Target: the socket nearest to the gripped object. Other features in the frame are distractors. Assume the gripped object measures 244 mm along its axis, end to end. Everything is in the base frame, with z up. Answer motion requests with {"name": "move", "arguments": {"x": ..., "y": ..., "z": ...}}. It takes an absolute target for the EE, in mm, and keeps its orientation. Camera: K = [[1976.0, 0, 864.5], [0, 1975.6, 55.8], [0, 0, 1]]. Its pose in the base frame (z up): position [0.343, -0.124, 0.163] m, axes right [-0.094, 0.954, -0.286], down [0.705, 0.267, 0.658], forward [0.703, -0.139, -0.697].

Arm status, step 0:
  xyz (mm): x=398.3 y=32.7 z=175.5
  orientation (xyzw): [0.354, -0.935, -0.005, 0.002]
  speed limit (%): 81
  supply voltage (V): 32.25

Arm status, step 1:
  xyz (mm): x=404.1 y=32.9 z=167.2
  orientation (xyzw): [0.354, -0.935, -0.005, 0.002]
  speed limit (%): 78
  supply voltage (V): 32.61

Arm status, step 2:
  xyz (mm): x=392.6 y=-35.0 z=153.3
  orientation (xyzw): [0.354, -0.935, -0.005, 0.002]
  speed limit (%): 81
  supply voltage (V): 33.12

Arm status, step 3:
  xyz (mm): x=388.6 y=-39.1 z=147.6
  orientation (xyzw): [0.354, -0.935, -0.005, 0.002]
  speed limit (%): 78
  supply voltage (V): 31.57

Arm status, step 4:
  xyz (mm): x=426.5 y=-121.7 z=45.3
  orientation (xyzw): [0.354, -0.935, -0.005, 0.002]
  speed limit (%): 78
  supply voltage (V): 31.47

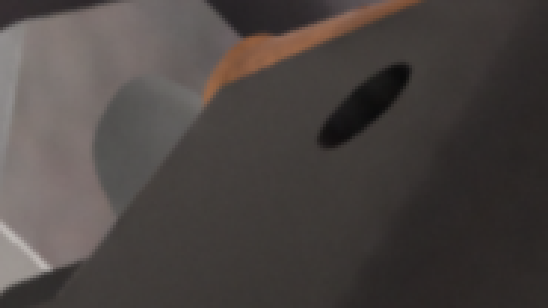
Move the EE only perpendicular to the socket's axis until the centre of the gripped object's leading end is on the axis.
{"name": "move", "arguments": {"x": 426.2, "y": -121.9, "z": 45.4}}

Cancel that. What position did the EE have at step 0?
x=398.3 y=32.7 z=175.5

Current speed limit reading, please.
78%

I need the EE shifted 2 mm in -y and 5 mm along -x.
{"name": "move", "arguments": {"x": 421.5, "y": -123.7, "z": 45.3}}
